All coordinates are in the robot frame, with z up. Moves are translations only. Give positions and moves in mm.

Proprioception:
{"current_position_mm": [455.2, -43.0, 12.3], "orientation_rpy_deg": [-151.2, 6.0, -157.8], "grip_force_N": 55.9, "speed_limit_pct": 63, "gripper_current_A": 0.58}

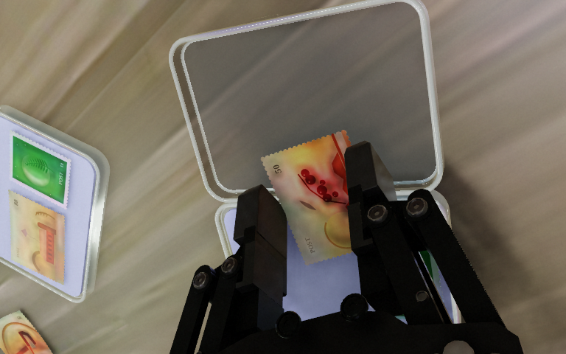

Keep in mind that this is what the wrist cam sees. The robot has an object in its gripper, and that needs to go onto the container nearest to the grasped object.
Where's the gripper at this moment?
[455.2, -43.0, 12.3]
